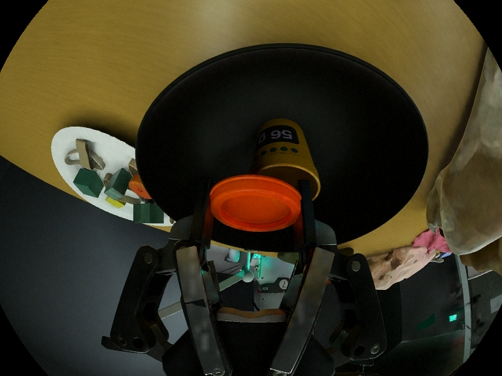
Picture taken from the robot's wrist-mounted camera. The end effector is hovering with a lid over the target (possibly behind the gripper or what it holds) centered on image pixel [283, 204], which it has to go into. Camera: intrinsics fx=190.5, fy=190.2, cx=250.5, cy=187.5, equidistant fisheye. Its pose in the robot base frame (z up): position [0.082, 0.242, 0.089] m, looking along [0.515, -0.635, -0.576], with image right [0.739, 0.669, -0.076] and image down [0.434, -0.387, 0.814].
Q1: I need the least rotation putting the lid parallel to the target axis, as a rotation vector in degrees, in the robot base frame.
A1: [1, 0, 0]

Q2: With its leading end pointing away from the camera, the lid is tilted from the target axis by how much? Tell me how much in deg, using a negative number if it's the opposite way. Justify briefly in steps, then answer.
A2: Leading end at (255, 202)
10 mm back along its center line: (254, 218)
If it were straight, that would be at (254, 218)
The difference has a component of 0.1 px nearer to the camera
At about 0.83 px/mm, that's 0.1 / 0.83 = 0.1 mm
Its back end leans asin(0.1 / 10) = 1° that way, so its leading end points further from the camera
Answer: +1

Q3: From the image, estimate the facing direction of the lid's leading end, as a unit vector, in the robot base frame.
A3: [0.00, -0.01, -1.00]

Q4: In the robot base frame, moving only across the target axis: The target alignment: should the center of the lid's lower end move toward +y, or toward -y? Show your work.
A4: Move to the right ≈ 16.0 mm, along [0.69, 0.72, 0.00]
Move further from the camera ≈ 4.1 mm, along [0.72, -0.69, 0.00]
y: 16.0 × 0.72 + 4.1 × -0.69 = 8.7 mm
Answer: +y

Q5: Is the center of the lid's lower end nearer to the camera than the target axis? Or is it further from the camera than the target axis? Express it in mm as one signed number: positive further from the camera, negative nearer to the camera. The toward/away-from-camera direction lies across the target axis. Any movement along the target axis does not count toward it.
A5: -4.1

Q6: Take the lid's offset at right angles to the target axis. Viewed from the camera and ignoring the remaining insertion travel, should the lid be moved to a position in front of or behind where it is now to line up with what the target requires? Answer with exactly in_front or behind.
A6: behind

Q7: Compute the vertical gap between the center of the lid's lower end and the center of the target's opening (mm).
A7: 1.2

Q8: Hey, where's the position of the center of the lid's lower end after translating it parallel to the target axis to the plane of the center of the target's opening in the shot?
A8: (255, 200)
